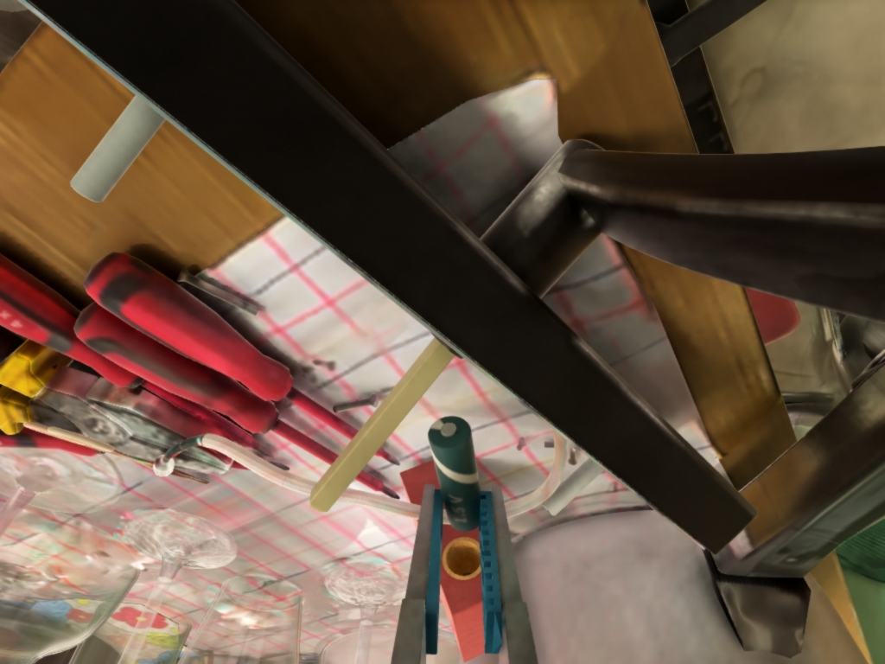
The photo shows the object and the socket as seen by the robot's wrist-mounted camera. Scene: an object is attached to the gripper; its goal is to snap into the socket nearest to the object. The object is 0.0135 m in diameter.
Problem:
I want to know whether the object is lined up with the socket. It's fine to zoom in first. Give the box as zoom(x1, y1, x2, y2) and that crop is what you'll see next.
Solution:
zoom(360, 400, 610, 650)
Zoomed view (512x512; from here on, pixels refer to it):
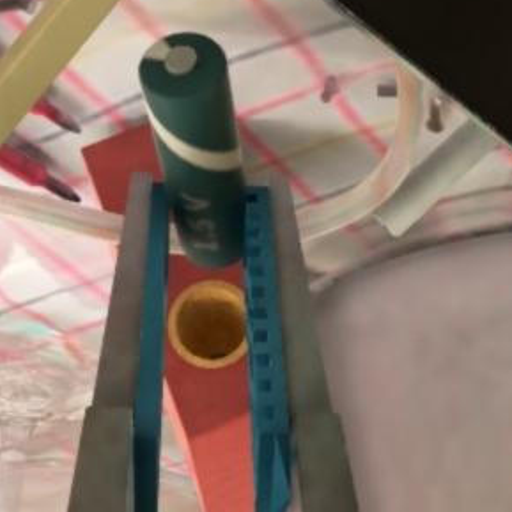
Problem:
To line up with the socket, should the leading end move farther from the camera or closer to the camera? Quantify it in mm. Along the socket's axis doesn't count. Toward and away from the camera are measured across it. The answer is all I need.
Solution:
farther, 2.9 mm
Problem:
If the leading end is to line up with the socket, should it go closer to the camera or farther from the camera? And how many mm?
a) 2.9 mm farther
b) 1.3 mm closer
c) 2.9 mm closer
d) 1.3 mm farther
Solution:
a
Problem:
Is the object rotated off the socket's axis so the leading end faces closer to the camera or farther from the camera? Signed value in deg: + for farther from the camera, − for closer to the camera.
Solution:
-1
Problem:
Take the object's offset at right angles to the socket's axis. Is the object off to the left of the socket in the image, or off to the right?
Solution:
It's off to the right.
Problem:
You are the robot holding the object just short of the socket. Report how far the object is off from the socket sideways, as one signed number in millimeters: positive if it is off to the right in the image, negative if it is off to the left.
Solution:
+3.8 mm
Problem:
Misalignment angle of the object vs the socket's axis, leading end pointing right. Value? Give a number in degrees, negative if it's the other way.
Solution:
1
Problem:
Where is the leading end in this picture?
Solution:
(216, 235)
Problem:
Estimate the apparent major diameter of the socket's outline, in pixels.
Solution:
74 px
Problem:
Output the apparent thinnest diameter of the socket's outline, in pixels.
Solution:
71 px
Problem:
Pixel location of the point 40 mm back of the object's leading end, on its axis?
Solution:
(187, 90)
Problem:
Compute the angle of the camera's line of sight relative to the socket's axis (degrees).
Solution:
27°
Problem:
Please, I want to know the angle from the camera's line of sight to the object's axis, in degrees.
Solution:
32°
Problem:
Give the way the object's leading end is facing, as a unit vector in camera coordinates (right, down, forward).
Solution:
[0.14, 0.79, 0.60]
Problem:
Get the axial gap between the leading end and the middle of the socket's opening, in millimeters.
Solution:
35.6 mm
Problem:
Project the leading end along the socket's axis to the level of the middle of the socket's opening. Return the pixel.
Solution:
(233, 333)
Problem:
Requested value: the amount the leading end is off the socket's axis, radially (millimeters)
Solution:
4.8 mm
